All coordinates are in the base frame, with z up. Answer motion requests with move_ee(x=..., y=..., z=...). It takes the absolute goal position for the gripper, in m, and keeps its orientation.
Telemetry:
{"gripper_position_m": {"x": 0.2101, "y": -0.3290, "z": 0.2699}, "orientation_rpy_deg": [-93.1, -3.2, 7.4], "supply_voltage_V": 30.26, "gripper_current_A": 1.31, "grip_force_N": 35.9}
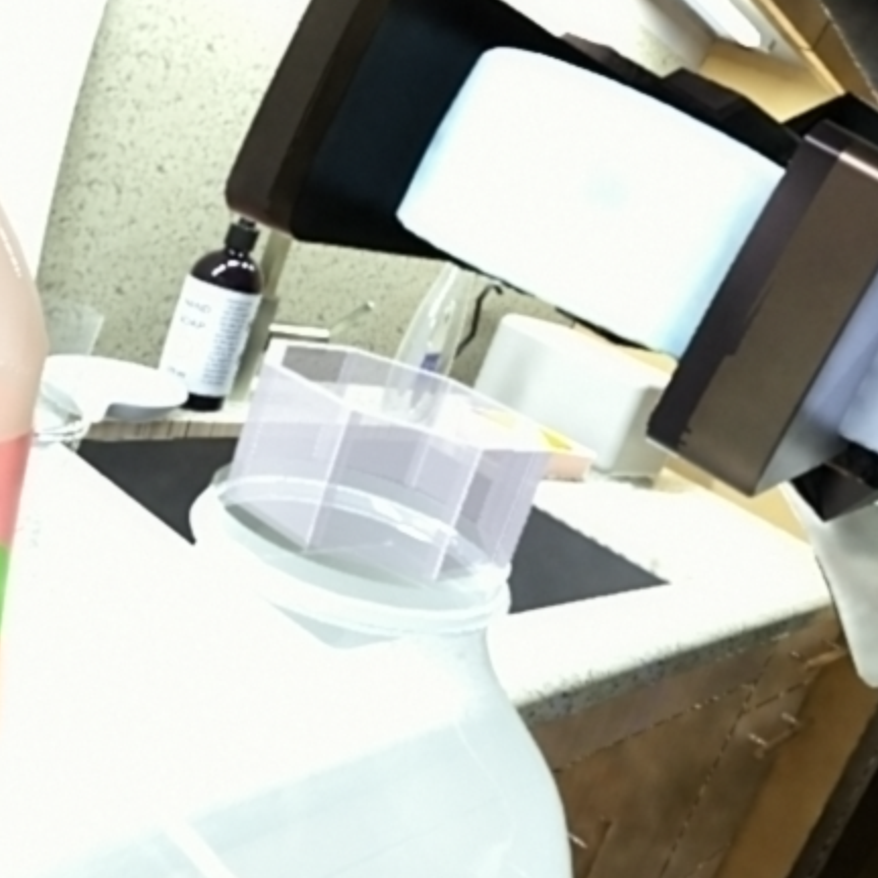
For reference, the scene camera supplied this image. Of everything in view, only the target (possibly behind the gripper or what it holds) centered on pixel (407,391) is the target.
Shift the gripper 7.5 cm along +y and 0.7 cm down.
move_ee(x=0.2101, y=-0.2540, z=0.2629)
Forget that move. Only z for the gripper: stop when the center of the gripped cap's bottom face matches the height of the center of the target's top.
move_ee(x=0.2101, y=-0.3290, z=0.2571)
